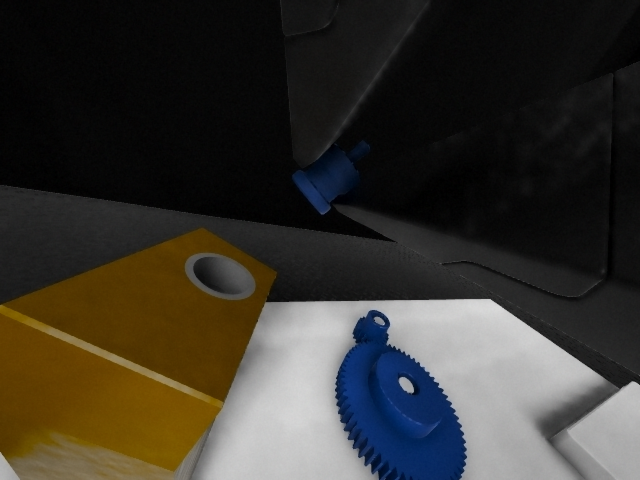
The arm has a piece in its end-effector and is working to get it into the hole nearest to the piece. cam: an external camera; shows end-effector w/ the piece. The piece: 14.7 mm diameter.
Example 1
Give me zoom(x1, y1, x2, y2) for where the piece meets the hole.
zoom(40, 70, 410, 440)
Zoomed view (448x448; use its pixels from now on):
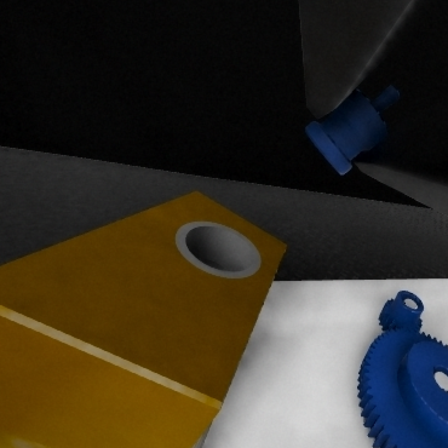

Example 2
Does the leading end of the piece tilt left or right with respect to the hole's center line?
left

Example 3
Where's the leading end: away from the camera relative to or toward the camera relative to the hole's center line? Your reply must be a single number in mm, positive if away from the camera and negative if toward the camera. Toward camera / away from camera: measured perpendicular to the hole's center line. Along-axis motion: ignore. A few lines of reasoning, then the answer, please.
Leading end at [323, 153], hole at [222, 247]
Gap along the axis ≈ 41.7 mm
Pushed straight in, it lands at [241, 276]
Its miss has a component of 16.9 px toward the camera
Scale that way ≈ 2.1 px/mm
Offset = 16.9 / 2.1 = 8.0 mm
Final answer: -8.0

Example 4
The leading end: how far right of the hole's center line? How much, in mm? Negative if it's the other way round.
9.1

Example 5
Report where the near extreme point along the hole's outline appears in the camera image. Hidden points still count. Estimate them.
[207, 265]

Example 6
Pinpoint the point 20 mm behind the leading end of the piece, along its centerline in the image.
[387, 98]

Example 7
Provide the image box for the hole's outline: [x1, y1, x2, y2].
[185, 226, 253, 271]

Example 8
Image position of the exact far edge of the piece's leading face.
[323, 150]

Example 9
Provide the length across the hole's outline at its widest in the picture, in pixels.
72 px

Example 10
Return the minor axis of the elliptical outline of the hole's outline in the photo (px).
40 px

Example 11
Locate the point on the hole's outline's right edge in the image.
[252, 263]

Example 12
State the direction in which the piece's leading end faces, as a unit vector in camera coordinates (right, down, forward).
[-0.77, 0.62, 0.15]

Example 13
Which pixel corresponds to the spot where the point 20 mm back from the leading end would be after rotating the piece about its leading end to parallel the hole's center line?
[371, 80]
